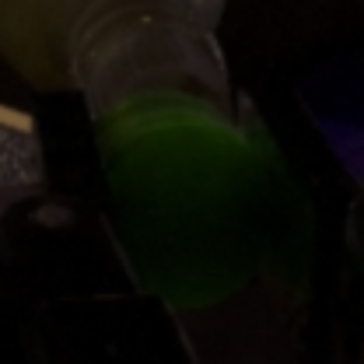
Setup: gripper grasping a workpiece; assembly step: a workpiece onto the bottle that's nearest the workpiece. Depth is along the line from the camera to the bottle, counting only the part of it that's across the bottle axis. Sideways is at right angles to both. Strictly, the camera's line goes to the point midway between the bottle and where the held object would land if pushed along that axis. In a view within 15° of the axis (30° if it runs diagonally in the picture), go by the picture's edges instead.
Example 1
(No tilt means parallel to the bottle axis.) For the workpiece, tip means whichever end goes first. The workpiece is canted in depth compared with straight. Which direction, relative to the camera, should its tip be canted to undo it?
Toward the camera
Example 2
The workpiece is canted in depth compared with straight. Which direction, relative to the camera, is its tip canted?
Away from the camera
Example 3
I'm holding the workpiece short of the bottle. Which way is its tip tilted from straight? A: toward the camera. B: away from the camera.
B
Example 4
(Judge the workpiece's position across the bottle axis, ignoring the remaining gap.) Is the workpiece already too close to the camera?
No
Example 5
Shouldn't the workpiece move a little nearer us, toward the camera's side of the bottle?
Yes
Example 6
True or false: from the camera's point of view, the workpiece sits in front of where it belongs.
False
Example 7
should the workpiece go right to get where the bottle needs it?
yes
